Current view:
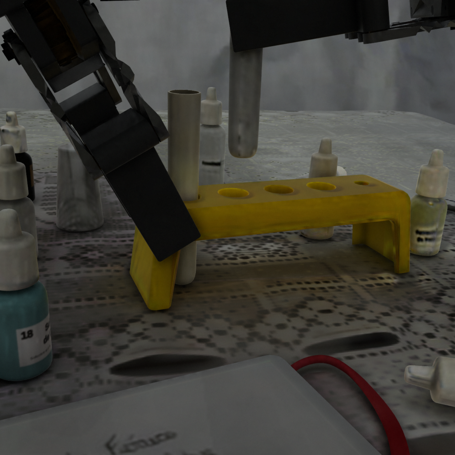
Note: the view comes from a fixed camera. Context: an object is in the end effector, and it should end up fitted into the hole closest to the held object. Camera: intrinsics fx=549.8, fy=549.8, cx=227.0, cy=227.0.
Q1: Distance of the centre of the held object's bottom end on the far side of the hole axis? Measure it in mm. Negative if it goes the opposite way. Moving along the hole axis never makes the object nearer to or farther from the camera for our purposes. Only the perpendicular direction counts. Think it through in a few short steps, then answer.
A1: Lower end at (242, 156), hole at (233, 192)
Gap along the axis ≈ 18.4 mm
Pushed straight in, it lands at (240, 189)
Its miss has a component of 3.4 px further from the camera
Scale that way ≈ 0.54 px/mm
Offset = 3.4 / 0.54 = 6.3 mm
Final answer: 6.3
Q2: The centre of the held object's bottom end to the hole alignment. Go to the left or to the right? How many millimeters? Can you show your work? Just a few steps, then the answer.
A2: Lower end at (242, 156), hole at (233, 192)
Gap along the axis ≈ 18.4 mm
Pushed straight in, it lands at (240, 189)
Its miss has a component of 7.0 px to the right
Scale that way ≈ 1.85 px/mm
Offset = 7.0 / 1.85 = 3.8 mm
Final answer: 3.8 mm left
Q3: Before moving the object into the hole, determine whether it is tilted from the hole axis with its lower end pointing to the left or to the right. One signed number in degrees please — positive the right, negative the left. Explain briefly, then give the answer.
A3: Lower end at (242, 156)
50 mm back along its center line: (245, 58)
If it were straight, that would be at (248, 58)
The difference has a component of 2.4 px to the left
At about 2.0 px/mm, that's 2.4 / 2.0 = 1.2 mm
Its top leans asin(1.2 / 50) = 1° that way, so its lower end points to the right
Final answer: 1
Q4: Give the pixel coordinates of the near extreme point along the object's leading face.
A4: (242, 159)
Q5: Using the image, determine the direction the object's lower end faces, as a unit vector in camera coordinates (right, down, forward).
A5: [-0.02, 0.94, 0.35]
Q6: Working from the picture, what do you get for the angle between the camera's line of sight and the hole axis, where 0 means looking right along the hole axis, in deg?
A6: 73
